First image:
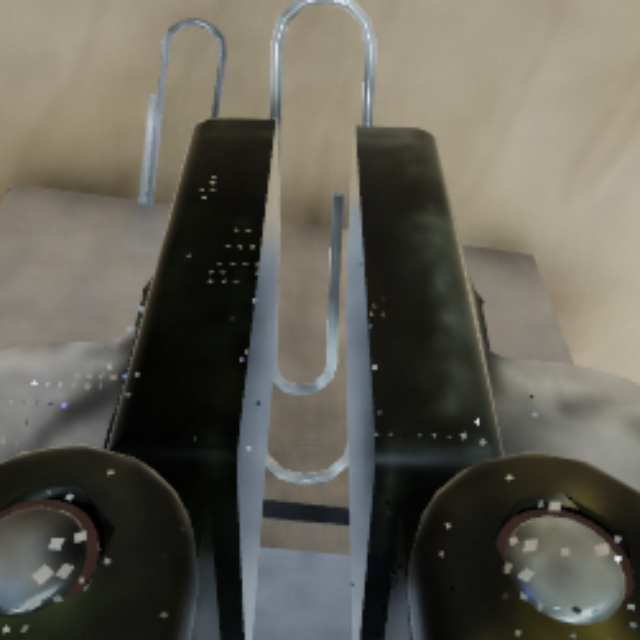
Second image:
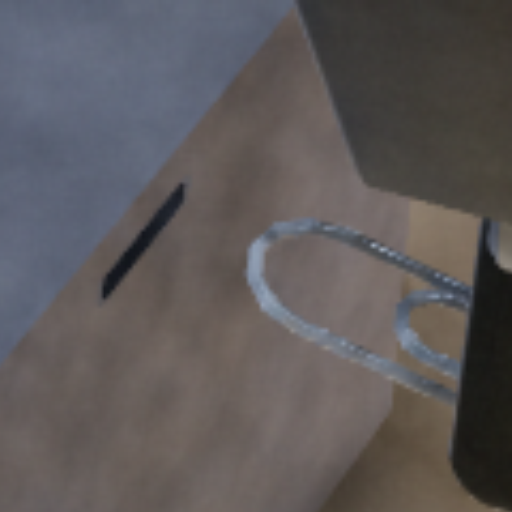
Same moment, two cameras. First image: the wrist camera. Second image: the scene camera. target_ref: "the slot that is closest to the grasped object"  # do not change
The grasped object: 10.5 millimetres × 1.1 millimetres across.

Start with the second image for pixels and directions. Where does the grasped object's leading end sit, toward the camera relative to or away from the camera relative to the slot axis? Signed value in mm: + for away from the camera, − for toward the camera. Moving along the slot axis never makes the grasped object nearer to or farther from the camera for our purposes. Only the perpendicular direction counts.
-1.0
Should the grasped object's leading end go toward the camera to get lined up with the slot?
No
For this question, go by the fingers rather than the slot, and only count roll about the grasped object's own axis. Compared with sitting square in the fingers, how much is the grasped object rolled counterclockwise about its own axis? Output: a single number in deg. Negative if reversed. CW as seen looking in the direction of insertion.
1
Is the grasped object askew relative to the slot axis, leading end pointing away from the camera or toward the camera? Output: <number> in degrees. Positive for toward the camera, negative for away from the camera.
16
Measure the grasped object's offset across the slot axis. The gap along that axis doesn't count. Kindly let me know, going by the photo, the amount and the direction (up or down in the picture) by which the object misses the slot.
Up, 2.0 mm
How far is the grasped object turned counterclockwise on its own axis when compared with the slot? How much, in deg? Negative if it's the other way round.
-1
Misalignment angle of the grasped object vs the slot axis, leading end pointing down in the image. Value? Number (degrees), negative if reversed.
-4
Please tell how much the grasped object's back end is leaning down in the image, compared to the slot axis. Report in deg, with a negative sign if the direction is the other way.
4
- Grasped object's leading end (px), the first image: x=305, y=484
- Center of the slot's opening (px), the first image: x=300, y=512
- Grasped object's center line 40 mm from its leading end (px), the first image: x=315, y=96
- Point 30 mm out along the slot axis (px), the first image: x=355, y=299
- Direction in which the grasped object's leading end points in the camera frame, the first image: [-0.03, 0.96, 0.28]
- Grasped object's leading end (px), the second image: x=249, y=246
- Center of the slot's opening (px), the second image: x=144, y=240
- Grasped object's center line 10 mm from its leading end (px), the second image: x=389, y=312
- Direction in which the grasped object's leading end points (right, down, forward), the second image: [-0.91, -0.42, -0.03]
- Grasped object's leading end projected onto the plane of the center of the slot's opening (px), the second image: x=149, y=208
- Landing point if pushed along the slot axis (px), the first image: x=293, y=529
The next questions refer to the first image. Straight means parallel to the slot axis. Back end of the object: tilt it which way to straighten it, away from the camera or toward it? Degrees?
Toward the camera, 12°
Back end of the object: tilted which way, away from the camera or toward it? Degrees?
Away from the camera, 12°
